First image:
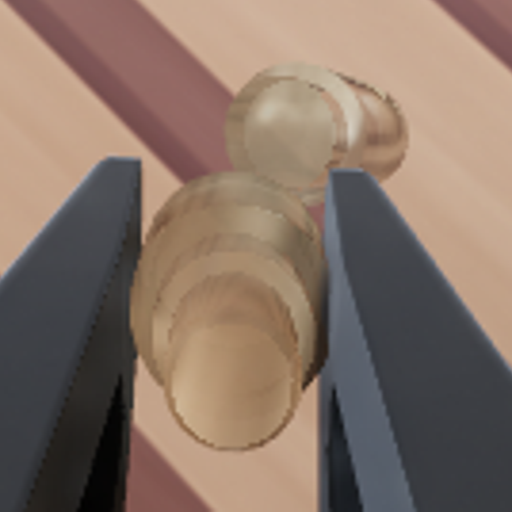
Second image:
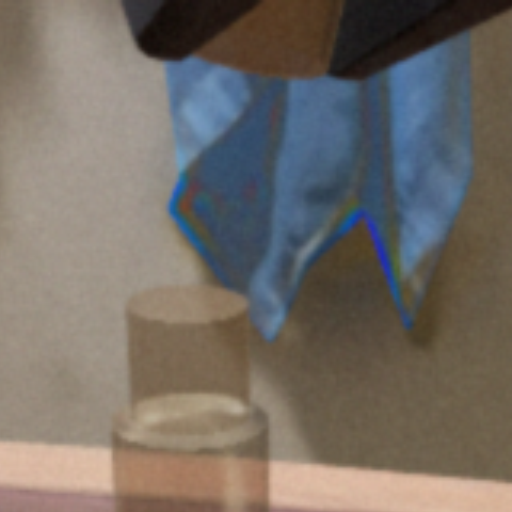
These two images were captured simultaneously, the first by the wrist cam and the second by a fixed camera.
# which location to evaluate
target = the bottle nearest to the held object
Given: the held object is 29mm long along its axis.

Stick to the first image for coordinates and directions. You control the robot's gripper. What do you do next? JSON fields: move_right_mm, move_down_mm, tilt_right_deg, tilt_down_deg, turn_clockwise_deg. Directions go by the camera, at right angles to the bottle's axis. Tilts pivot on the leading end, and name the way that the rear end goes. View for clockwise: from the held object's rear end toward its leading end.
{"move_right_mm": -0.2, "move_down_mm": -9.7, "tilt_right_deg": -11, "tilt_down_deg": -8, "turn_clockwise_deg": 0}
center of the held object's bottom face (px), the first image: (233, 265)
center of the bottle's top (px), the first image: (279, 133)
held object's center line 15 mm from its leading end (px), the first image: (232, 318)
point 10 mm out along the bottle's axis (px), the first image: (260, 133)
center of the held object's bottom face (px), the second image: (241, 49)
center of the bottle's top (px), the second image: (187, 303)
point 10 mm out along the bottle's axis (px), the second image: (183, 189)
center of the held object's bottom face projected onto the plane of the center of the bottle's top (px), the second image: (247, 334)
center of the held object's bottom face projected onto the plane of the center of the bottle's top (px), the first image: (283, 244)
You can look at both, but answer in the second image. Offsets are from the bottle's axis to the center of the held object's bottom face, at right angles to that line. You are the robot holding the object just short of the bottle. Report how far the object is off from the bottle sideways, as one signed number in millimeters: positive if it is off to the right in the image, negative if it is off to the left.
+5 mm
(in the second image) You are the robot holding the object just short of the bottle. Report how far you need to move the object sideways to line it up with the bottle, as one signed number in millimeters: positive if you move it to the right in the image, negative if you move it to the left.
-5 mm
